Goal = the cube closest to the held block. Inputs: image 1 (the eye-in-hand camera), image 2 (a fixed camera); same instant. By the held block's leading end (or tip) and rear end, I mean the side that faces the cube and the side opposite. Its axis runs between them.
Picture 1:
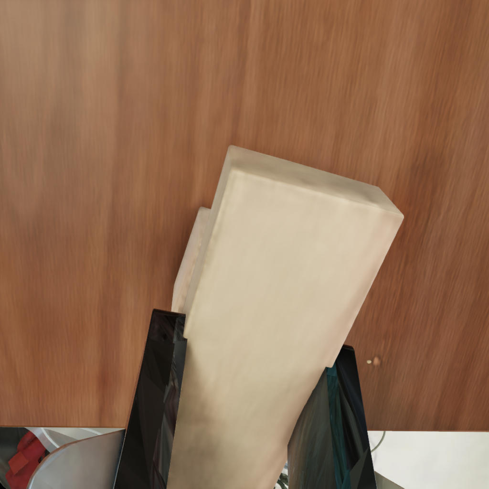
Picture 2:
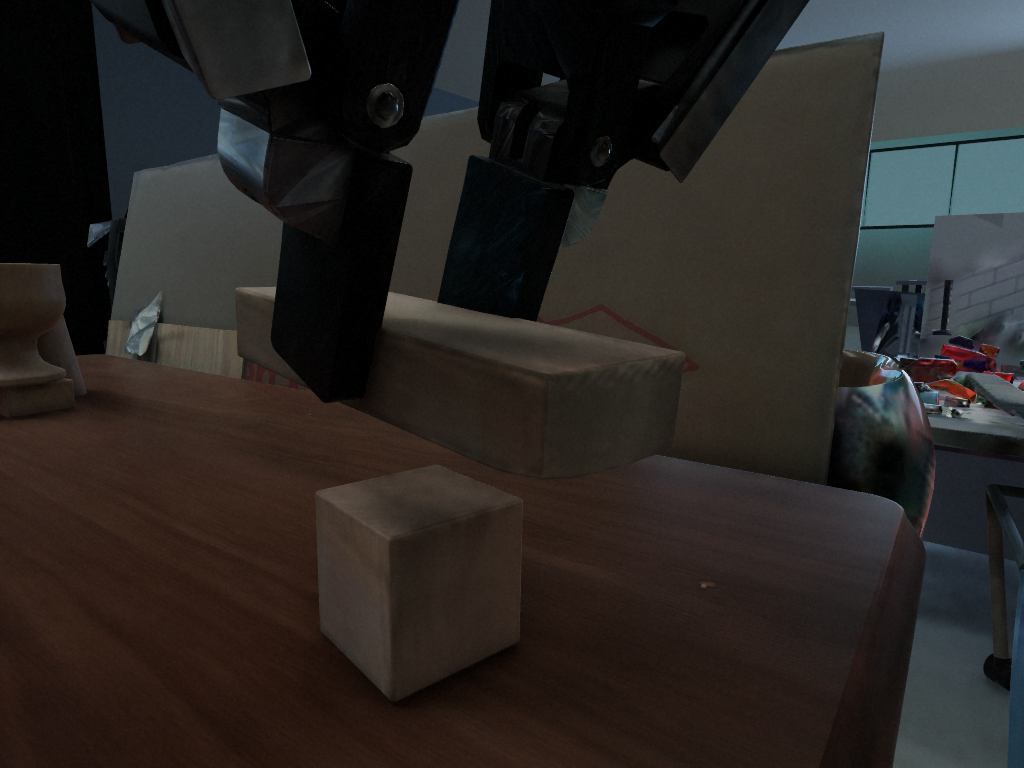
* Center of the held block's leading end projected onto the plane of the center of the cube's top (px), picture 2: x=417, y=495
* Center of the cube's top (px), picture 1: x=235, y=306
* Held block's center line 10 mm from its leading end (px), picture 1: x=240, y=382
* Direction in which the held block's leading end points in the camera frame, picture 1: [-0.05, -0.46, 0.89]
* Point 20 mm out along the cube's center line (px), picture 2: x=416, y=389
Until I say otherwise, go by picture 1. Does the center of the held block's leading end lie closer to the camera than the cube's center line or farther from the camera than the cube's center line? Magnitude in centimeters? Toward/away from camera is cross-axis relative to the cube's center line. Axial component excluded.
Farther, 0.03 cm
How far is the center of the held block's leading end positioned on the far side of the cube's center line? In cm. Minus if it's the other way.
0.03
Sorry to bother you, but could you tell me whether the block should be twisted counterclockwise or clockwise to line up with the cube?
Clockwise
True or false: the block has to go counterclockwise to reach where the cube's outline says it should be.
False.
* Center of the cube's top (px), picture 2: x=417, y=494
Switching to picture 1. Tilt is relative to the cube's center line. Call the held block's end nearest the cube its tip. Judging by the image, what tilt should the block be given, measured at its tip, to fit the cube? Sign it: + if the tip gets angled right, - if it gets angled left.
-2.6°
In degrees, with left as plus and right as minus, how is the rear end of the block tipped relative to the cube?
+2.6°
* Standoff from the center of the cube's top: 1.91 cm
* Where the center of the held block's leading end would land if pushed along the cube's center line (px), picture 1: x=232, y=307
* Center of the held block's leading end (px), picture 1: x=238, y=350
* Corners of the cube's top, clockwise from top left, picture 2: x=311, y=489, x=438, y=462, x=527, y=498, x=389, y=539
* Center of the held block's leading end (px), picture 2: x=415, y=394
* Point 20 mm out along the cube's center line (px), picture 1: x=241, y=351
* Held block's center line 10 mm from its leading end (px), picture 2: x=417, y=340
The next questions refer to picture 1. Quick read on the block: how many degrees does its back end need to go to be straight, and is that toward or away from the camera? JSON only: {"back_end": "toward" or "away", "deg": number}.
{"back_end": "toward", "deg": 4.3}
